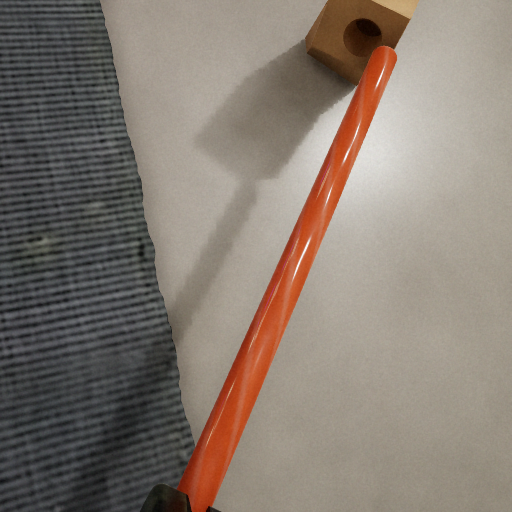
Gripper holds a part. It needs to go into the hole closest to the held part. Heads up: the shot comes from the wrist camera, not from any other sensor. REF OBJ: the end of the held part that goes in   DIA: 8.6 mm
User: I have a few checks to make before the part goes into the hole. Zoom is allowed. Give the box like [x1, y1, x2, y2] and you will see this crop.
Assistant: [320, 0, 490, 170]
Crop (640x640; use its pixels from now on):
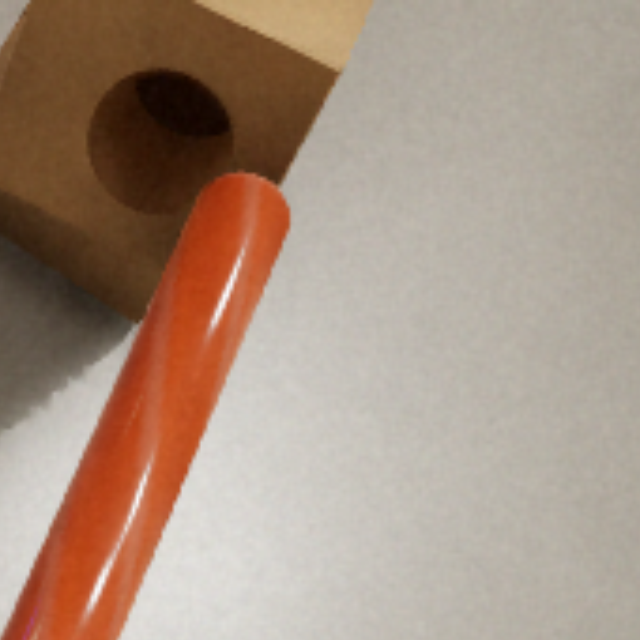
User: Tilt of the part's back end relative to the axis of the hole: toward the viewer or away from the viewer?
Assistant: away
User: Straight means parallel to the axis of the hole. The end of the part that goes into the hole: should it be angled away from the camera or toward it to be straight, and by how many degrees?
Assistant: Away from the camera, 13°
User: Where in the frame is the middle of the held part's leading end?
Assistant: [244, 211]
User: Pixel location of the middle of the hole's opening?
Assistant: [159, 144]
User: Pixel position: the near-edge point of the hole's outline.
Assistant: [191, 76]
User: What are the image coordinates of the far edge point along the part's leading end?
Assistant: [225, 245]
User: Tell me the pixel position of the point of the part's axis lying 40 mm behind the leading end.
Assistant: [102, 539]
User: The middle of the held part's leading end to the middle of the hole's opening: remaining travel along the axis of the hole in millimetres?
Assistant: 5.4 mm
